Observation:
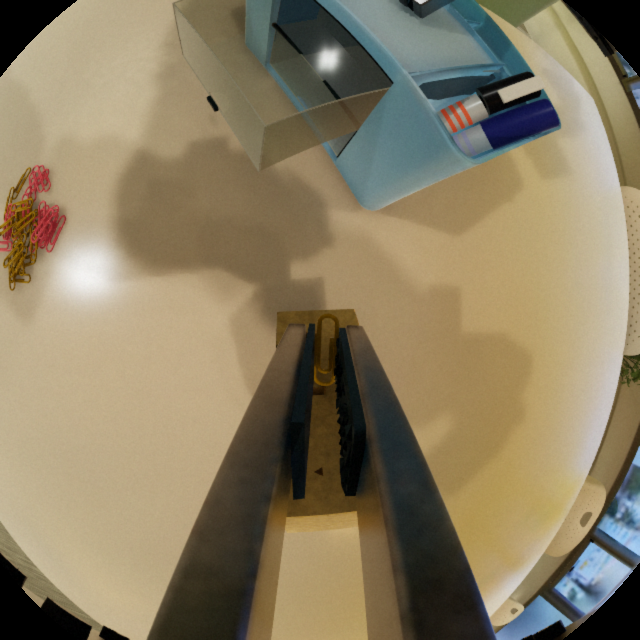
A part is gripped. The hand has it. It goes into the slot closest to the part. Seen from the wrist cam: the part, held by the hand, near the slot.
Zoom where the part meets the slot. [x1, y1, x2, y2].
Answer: [250, 300, 370, 420]
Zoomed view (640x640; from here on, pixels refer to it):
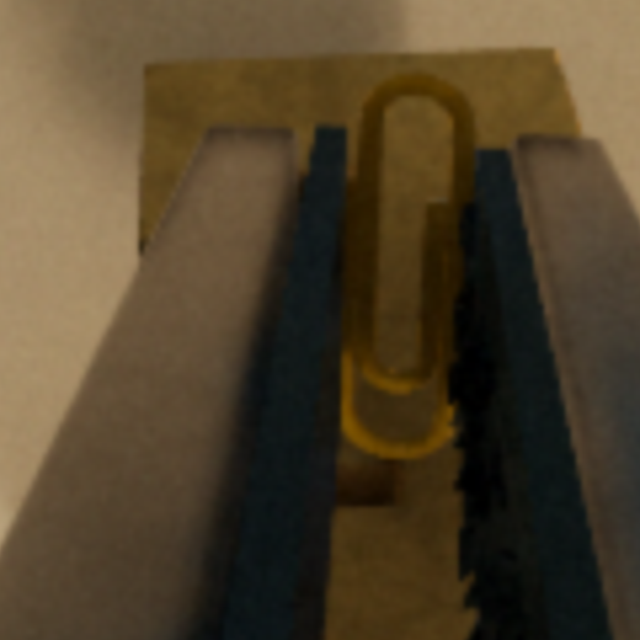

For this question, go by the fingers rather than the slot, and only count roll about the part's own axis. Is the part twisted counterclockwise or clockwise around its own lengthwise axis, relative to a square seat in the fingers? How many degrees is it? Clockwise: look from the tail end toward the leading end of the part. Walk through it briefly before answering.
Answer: Across its leading end, its midline runs from (346, 451) to (438, 463)
Square in the fingers, that would run from (345, 455) to (438, 458)
So it's rolled about 9° clockwise
Answer: clockwise, 9°

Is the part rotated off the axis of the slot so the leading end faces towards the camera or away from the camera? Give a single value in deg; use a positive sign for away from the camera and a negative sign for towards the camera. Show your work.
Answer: Leading end at (392, 457)
20 mm back along its center line: (402, 210)
If it were straight, that would be at (405, 252)
The difference has a component of 46.3 px away from the camera
At about 11.72 px/mm, that's 46.3 / 11.72 = 4.0 mm
Its tail end leans asin(4.0 / 20) = 12° that way, so its leading end points towards the camera
Answer: -12

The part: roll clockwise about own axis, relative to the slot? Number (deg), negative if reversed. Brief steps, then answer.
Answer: Across its leading end, its midline runs from (346, 451) to (438, 463)
Matched to the slot, that would run from (345, 459) to (438, 454)
So it's rolled about 16° clockwise
Answer: 16

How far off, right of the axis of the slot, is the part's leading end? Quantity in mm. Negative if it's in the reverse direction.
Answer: 4.3
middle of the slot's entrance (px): (328, 487)
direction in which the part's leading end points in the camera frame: [-0.02, 0.88, 0.47]
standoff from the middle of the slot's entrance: 2.8 mm
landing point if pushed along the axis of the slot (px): (390, 480)
